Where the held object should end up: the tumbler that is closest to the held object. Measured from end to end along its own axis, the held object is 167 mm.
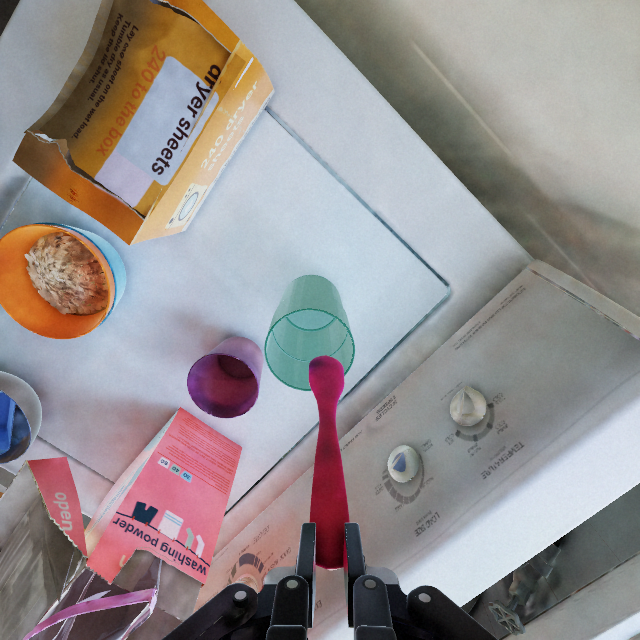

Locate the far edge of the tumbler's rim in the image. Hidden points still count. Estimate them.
[310, 389]

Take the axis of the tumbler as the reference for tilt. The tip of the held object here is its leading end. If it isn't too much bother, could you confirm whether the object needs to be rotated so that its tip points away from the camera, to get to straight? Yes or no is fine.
Yes

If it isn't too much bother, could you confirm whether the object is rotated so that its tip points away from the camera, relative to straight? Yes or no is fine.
No

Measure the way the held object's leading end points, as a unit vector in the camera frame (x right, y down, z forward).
[0.00, -0.48, 0.88]

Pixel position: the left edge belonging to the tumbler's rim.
[266, 352]

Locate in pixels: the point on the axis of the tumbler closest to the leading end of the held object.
[309, 357]

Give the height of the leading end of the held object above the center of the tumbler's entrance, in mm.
10.8 mm

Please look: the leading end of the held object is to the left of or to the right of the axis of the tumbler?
Right

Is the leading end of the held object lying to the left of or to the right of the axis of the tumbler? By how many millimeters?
Right, 13.7 mm

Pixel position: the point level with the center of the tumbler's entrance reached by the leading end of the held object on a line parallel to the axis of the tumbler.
[325, 351]

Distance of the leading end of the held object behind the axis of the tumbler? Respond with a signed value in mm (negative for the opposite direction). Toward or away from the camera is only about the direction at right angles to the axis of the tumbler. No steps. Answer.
-0.3

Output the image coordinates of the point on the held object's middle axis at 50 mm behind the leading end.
[327, 396]

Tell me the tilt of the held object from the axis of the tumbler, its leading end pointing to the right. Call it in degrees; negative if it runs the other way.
+1

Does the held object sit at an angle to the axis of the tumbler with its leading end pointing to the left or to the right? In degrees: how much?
Right, 1°

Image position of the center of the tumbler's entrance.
[309, 351]

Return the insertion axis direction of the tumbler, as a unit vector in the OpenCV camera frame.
[-0.01, -0.34, 0.94]

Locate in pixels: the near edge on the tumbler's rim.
[308, 310]

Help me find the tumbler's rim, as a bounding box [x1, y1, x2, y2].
[266, 310, 352, 389]

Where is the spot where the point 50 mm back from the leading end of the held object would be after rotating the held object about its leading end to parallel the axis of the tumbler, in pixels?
[327, 387]

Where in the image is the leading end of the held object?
[326, 356]
